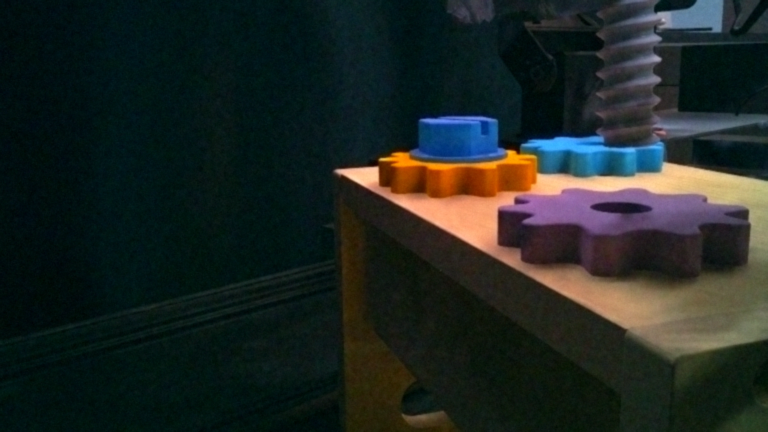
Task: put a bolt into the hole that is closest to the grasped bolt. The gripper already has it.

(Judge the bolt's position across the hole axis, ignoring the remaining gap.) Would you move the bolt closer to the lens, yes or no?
No
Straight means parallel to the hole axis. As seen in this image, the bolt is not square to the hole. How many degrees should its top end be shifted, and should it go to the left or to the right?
2 degrees, to the right
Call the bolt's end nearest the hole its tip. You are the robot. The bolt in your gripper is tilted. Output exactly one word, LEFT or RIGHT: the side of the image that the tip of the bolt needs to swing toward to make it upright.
LEFT
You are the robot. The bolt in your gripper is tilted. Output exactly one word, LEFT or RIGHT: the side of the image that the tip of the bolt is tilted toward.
RIGHT
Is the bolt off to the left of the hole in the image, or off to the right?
It's off to the right.
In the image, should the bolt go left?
Yes
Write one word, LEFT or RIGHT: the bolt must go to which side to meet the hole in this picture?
LEFT
